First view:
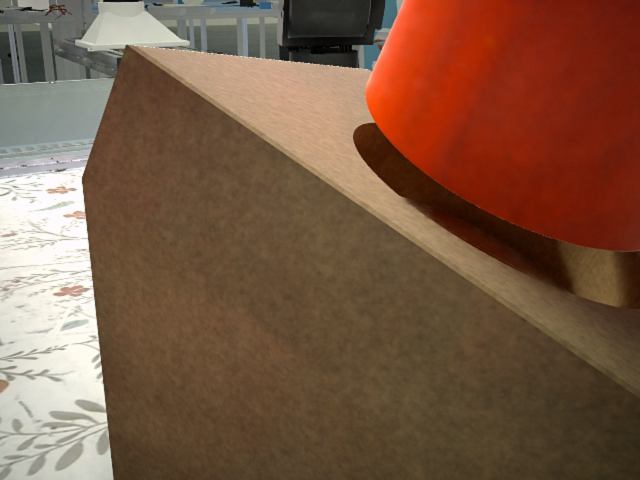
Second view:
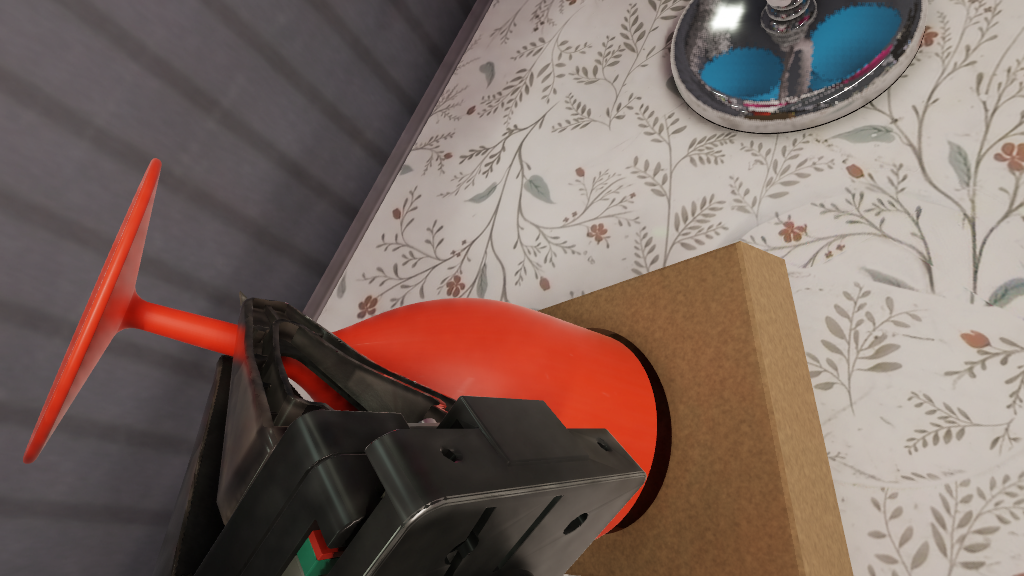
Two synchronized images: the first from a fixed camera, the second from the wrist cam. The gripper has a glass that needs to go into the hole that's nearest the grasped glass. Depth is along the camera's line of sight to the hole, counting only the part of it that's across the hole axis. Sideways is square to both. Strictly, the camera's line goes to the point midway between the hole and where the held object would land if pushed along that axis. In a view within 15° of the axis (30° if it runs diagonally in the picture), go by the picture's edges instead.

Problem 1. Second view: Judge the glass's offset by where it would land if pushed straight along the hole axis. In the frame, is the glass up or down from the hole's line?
It's down from the line in the frame.
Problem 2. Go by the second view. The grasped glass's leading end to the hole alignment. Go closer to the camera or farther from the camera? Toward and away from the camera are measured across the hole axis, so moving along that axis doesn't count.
farther
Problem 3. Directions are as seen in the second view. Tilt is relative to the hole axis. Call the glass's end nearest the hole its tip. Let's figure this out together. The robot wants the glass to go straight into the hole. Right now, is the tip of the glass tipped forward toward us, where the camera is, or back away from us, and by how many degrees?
Forward toward us, 2 degrees.
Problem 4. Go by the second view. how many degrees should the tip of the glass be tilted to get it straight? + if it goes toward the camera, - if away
-2°
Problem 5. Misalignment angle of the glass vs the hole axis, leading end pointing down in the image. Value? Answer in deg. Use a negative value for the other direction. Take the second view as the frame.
11
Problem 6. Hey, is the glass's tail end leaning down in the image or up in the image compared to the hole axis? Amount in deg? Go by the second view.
11° up
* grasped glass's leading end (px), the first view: (519,147)
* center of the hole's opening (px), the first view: (506,204)
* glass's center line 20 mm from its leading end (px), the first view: (558,75)
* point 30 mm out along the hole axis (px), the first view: (570,97)
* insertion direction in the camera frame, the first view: [-0.41, 0.83, 0.39]
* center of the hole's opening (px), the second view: (585,427)
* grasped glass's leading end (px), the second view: (573,433)
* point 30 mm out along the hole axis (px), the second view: (534,426)
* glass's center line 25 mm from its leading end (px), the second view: (527,420)
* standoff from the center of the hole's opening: 13.4 mm
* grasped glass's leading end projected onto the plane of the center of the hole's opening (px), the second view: (595,433)
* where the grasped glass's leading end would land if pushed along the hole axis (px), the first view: (492,192)
